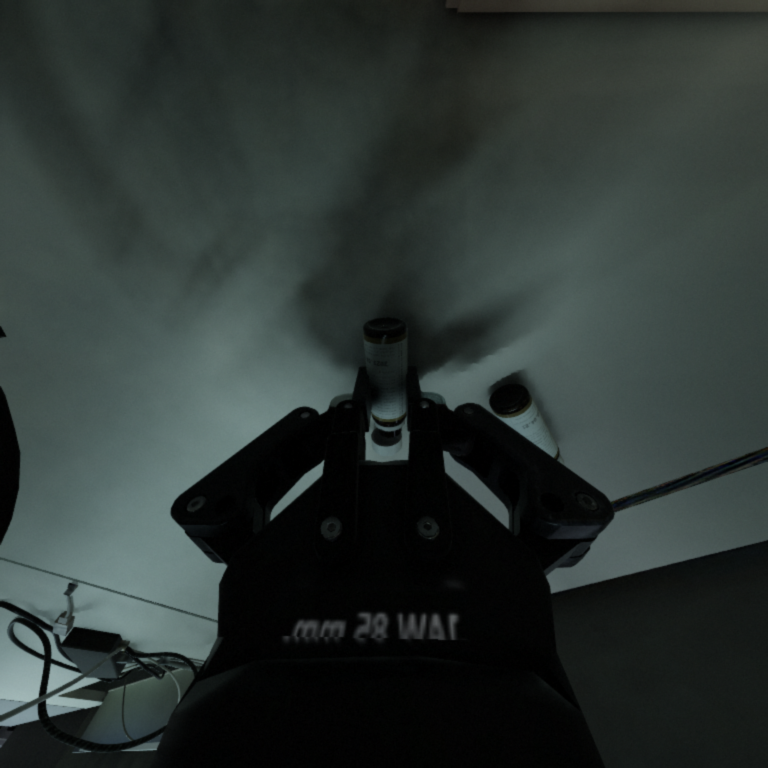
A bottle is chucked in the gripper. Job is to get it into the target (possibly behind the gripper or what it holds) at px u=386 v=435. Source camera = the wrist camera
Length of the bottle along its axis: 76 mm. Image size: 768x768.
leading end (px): (390, 429)
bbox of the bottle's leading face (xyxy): [378, 421, 401, 438]
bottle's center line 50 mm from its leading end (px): (386, 367)
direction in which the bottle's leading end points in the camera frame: [0.05, 0.83, 0.55]

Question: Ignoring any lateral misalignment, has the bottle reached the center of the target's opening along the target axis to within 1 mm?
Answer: no
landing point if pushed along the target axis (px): (390, 433)
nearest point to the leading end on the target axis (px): (386, 431)

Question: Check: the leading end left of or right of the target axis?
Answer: right

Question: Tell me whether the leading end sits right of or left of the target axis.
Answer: right

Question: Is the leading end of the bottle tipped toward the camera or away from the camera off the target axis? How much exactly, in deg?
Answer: away, 1 degree
